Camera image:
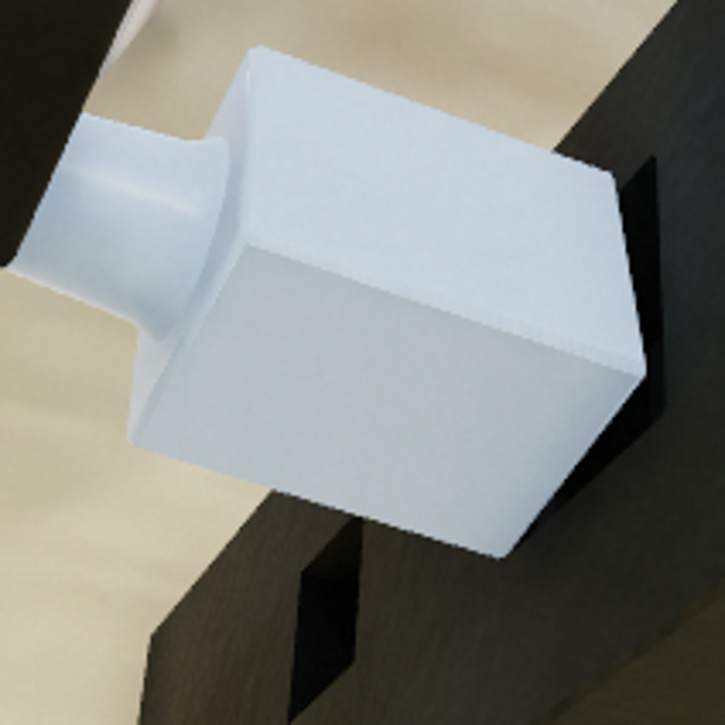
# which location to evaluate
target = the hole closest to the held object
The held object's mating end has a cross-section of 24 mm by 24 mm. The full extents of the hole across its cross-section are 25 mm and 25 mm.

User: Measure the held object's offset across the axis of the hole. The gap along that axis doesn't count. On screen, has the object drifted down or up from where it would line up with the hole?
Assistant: Down
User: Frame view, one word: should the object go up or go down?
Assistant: up
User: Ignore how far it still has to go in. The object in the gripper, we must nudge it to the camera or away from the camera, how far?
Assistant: To the camera, 1.5 mm.
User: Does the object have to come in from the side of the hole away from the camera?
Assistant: Yes
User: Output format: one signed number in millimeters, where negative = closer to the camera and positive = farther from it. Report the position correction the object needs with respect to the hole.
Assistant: -1.5
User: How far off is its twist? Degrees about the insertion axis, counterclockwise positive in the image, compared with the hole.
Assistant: +13
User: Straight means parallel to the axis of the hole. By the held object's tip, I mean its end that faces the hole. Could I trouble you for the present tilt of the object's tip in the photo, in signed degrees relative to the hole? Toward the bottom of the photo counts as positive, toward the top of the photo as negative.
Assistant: +2°
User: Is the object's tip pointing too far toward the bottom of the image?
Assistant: Yes
